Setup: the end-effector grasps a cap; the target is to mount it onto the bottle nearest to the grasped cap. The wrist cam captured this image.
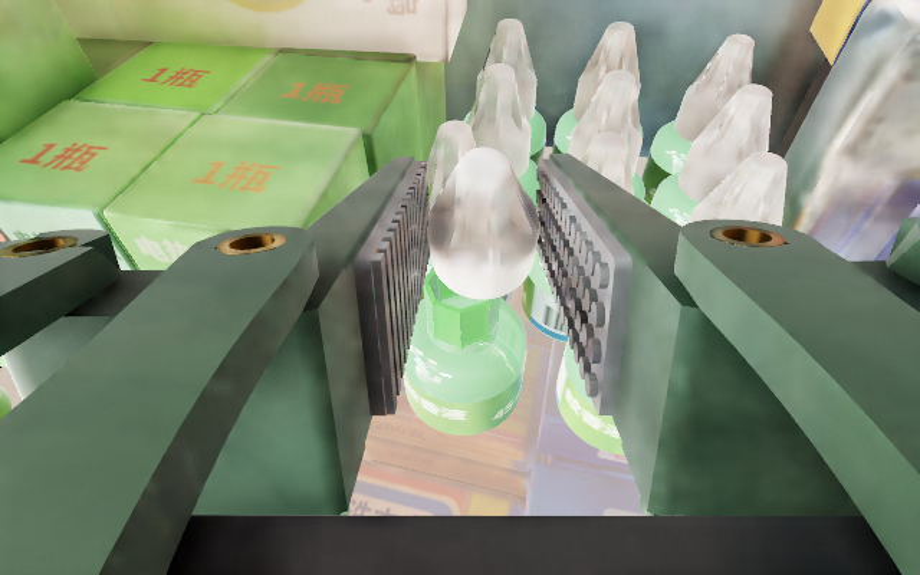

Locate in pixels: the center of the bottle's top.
(462, 282)
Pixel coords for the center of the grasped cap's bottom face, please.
(482, 250)
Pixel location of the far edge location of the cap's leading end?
(482, 203)
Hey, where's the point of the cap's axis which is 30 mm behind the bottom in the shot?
(483, 192)
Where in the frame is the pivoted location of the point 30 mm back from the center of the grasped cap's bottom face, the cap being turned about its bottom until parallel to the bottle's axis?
(485, 149)
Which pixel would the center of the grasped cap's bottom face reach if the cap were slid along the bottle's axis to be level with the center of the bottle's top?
(481, 281)
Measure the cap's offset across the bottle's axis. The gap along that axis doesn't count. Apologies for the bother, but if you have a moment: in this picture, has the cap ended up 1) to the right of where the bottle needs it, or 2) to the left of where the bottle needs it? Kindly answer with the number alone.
1
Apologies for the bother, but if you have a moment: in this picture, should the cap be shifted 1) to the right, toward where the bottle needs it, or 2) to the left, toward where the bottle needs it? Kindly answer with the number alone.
2
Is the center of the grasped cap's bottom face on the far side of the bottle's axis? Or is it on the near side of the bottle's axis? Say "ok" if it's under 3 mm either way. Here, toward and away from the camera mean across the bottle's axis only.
ok
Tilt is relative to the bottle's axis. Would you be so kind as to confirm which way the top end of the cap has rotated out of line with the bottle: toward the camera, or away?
Toward
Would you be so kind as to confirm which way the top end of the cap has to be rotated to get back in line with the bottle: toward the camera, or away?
Away
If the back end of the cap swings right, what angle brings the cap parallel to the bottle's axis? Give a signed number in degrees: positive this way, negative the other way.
1
